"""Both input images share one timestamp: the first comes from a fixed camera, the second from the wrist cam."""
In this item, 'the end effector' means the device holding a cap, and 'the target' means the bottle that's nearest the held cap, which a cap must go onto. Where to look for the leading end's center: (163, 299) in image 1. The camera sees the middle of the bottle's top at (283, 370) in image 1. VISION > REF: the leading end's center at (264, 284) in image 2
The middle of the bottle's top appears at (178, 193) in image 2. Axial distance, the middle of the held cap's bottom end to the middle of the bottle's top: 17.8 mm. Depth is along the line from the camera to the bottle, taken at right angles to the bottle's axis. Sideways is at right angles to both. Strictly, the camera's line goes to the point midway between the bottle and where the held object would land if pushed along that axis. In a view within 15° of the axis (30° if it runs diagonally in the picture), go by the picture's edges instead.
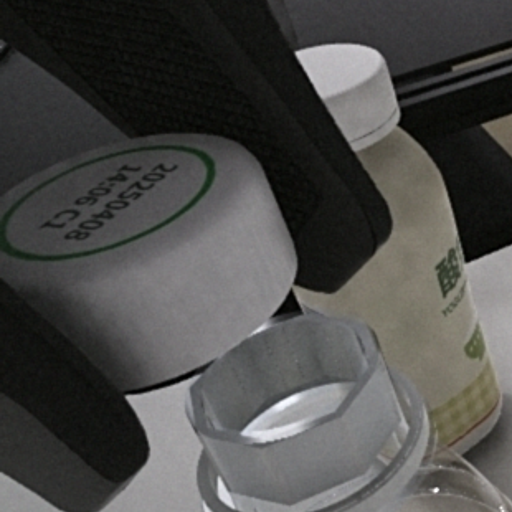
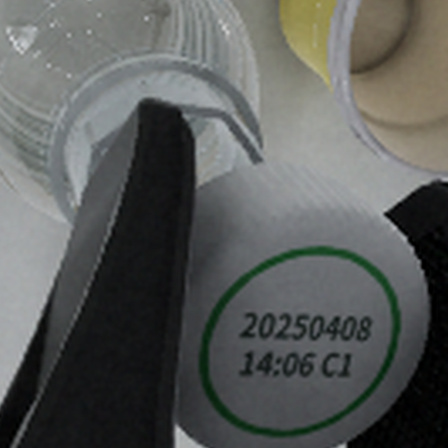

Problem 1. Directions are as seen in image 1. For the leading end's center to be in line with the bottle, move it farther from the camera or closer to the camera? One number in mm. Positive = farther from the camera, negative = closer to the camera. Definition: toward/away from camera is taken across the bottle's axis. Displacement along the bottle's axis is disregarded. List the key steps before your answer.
Image 1: leading end at (163, 299), bottle at (283, 370)
Image 2: leading end at (264, 284), bottle at (178, 193)
Let g be the gap along the axis, d the offset away from image 1's camera, and s the offset to the right in image 1
s ≈ -8.8 mm
In image 1 it looks 13.2 mm out along the axis: 0.79 g + 0.61 d + 0.03 s = 13.2
In image 2 it looks 3.2 mm across the axis (right is positive): -0.97 d - 0.24 s = 3.2
Solving: g = 17.9 mm, d = -1.1 mm
Final answer: 1.1
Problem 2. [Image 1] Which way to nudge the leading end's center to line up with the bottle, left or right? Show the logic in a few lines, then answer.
Leading end at (163, 299), bottle at (283, 370)
Gap along the axis ≈ 17.8 mm
Pushed straight on, it lands at (218, 406)
Its miss has a component of 73.8 px left
Scale that way ≈ 8.4 px/mm
Offset = 73.8 / 8.4 = 8.8 mm
Final answer: Right
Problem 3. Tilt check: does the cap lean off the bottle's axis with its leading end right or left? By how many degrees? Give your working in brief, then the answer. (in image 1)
Leading end at (163, 299)
10 mm back along its center line: (126, 230)
If it were straight, that would be at (126, 230)
The difference has a component of 0.6 px left
At about 10.16 px/mm, that's 0.6 / 10.16 = 0.1 mm
Its back end leans asin(0.1 / 10) = 1° that way, so its leading end points right
Final answer: 1 degree right
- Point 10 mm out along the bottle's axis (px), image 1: (257, 313)
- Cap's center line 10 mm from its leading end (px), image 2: (290, 325)
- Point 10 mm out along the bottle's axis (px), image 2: (194, 220)
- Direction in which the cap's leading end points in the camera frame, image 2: [-0.34, -0.30, 0.89]
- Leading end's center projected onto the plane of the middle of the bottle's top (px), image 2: (226, 228)
